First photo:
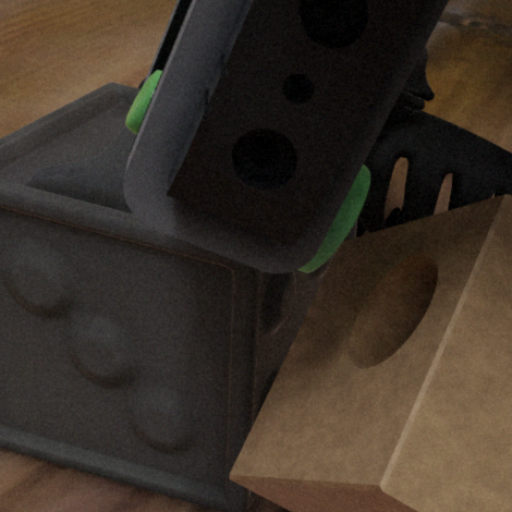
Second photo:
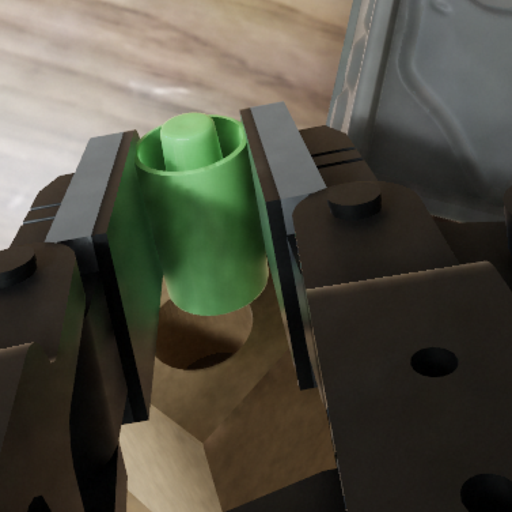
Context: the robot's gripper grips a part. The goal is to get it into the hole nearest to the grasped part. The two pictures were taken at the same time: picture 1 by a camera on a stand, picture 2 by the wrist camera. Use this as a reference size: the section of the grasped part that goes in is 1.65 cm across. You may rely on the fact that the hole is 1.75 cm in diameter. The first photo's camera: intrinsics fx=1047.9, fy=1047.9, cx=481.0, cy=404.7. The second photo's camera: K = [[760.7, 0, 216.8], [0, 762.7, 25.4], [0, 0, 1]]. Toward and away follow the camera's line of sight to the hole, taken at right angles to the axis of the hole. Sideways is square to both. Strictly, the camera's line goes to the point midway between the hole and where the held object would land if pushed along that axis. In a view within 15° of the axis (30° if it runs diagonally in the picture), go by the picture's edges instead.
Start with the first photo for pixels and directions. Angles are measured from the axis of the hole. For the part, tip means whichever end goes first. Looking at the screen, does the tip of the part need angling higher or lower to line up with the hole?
Lower

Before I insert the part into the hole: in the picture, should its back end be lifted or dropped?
Lifted

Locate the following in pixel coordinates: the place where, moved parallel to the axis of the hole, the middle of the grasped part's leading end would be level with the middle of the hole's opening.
(405, 271)

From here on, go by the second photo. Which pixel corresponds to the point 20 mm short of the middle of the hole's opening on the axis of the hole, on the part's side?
(174, 229)

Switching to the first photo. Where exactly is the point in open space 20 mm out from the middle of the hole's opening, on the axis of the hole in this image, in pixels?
(267, 223)

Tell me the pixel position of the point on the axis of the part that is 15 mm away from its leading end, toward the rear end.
(231, 154)

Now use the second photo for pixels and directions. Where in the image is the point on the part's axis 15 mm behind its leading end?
(201, 196)

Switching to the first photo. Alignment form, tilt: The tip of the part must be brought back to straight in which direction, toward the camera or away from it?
The tip must be brought back 3° away from the camera.

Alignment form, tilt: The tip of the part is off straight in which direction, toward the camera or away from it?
The tip is off straight by 3° toward the camera.

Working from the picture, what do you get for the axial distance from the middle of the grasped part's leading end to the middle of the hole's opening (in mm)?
12.0

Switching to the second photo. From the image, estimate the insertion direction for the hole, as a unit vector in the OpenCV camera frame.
[0.19, 0.89, 0.41]

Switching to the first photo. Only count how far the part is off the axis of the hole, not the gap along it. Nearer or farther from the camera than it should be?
farther

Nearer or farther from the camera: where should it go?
nearer

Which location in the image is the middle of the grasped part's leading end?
(335, 220)

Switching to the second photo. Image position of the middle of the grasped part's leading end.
(218, 279)

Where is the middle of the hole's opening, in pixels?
(200, 325)

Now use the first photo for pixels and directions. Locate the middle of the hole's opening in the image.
(391, 310)

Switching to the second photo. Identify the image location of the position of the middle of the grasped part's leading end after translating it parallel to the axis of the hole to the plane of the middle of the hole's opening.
(232, 337)

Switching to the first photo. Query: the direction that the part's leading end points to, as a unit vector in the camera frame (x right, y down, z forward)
[0.76, 0.44, 0.48]
